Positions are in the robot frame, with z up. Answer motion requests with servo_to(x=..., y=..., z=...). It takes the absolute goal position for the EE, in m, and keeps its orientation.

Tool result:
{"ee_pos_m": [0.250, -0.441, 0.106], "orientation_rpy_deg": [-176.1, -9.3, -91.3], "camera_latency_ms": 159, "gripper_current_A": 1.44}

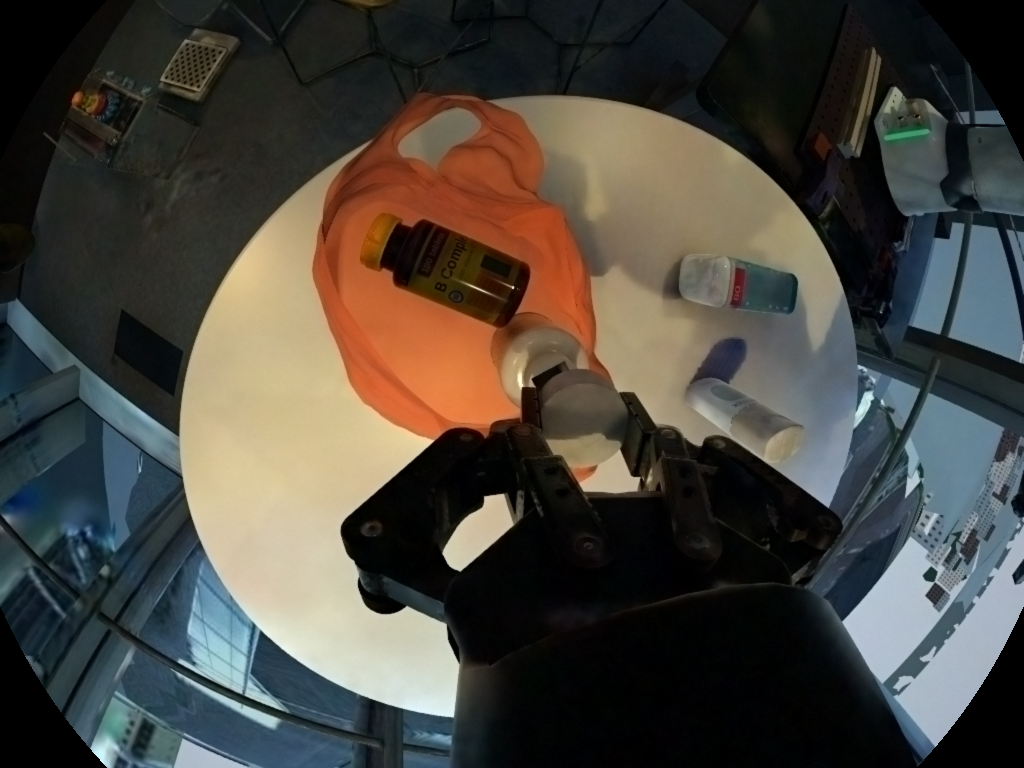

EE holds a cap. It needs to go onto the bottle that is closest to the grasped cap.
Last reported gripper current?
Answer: 1.44 A

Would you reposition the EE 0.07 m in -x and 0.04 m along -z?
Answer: servo_to(x=0.180, y=-0.441, z=0.066)
